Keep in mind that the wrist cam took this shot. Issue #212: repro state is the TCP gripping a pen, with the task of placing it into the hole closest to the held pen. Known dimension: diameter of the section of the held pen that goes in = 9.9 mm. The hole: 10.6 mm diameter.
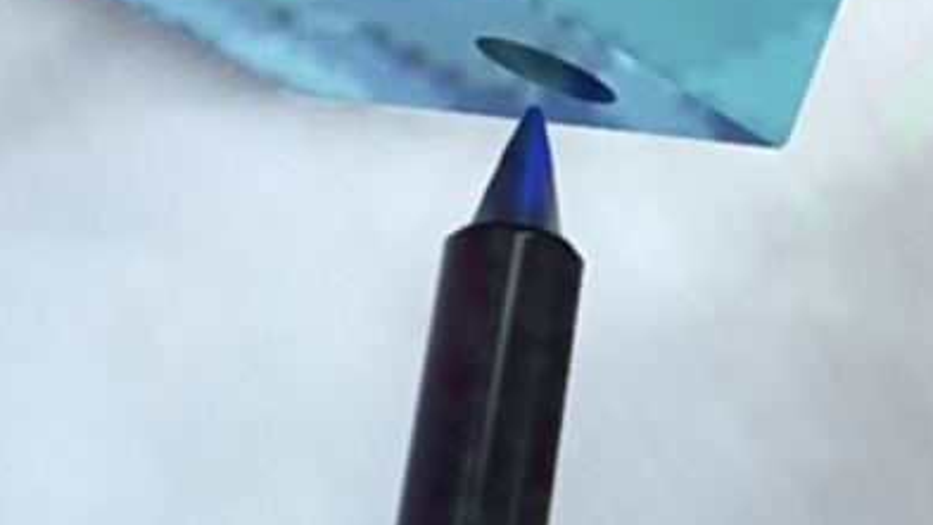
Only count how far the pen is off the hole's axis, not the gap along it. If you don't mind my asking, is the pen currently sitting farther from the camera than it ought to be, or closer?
farther
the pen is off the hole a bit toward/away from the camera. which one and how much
away, 5 mm
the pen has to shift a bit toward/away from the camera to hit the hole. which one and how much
toward, 5 mm
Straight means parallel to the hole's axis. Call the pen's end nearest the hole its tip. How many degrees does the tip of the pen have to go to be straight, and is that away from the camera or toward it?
10°, toward the camera
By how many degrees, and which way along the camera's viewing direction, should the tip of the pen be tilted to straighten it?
10° toward the camera
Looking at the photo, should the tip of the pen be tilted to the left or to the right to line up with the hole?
To the right.
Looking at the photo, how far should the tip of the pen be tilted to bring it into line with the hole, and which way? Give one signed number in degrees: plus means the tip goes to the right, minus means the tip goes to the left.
13°
